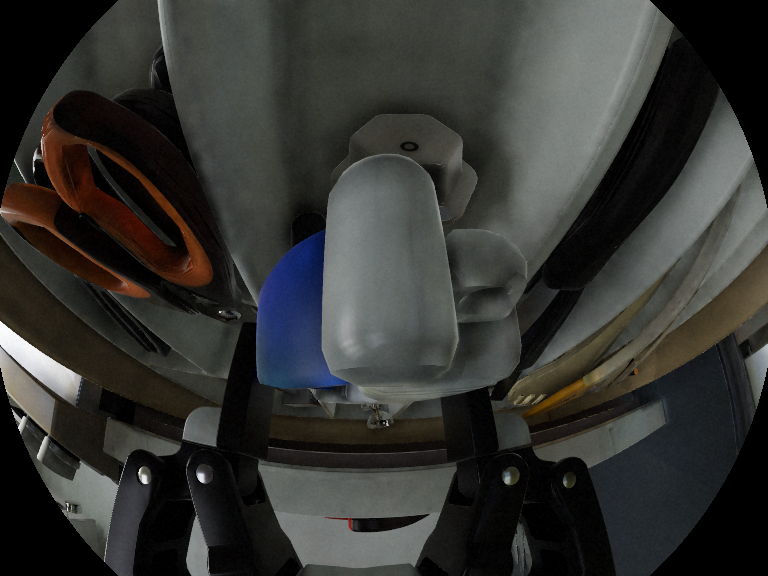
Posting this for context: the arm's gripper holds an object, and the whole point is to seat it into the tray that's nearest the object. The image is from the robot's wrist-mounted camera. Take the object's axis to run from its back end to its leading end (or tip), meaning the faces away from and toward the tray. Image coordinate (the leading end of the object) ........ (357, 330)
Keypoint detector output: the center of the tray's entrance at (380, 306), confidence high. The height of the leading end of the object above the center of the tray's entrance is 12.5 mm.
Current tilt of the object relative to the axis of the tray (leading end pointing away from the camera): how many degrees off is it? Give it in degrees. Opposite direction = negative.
-8
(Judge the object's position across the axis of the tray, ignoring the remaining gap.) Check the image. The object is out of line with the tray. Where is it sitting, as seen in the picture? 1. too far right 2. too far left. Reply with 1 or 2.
2
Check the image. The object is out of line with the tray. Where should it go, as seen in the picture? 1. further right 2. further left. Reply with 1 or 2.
1
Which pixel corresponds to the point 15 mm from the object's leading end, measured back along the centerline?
(356, 375)
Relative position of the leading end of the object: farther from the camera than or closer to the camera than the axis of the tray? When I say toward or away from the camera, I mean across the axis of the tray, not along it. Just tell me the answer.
closer
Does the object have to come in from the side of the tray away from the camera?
No
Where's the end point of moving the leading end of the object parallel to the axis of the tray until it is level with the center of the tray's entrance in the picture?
(358, 299)
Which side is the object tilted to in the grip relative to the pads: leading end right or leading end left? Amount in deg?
0°
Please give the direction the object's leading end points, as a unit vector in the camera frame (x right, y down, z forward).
[0.00, -0.90, 0.44]
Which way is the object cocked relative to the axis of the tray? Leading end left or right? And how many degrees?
1° right
